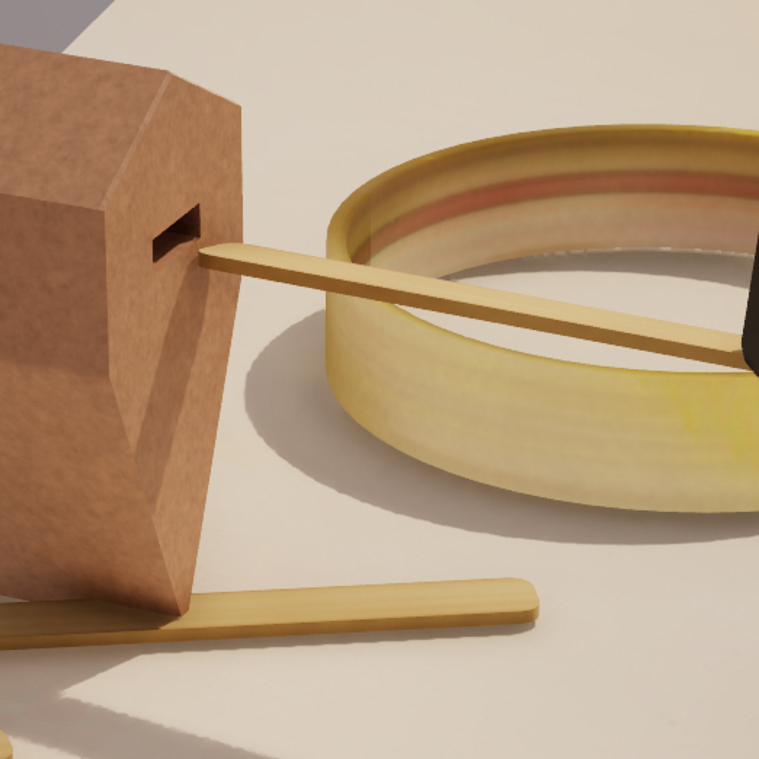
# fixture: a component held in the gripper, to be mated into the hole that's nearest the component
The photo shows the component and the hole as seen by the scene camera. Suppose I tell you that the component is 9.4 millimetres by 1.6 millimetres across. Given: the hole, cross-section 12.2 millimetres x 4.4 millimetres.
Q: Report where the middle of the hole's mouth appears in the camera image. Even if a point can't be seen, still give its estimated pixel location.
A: (176, 238)
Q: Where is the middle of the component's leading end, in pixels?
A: (210, 253)
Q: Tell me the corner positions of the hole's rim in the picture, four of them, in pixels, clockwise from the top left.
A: (152, 240), (199, 202), (200, 237), (153, 275)
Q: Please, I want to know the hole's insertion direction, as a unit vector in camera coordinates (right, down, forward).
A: [-0.92, -0.16, 0.35]
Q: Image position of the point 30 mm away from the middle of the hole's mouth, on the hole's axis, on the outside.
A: (417, 280)
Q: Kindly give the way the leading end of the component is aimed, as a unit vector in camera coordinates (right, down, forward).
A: [-0.88, -0.16, 0.46]
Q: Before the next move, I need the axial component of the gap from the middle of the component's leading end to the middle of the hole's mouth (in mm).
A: 1
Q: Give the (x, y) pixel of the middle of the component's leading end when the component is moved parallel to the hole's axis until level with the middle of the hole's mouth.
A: (204, 252)
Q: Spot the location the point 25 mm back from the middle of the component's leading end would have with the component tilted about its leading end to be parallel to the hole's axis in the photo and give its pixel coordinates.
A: (408, 287)
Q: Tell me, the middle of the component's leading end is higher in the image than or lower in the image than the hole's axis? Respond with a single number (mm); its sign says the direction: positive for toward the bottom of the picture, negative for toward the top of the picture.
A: +1
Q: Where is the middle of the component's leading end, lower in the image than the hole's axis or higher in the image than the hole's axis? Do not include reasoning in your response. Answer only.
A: lower
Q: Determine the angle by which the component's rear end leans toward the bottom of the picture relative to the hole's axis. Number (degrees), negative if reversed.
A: +1
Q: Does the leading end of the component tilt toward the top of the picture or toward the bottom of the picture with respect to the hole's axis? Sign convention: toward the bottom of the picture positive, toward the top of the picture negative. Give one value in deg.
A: -1
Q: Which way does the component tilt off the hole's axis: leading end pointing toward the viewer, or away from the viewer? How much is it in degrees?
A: 6° away
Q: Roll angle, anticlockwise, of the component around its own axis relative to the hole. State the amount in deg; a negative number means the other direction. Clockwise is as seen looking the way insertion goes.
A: -13
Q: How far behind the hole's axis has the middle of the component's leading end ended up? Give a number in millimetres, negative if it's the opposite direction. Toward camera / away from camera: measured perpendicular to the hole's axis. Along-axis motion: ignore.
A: +8
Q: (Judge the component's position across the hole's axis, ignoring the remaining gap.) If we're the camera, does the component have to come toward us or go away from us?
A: toward us
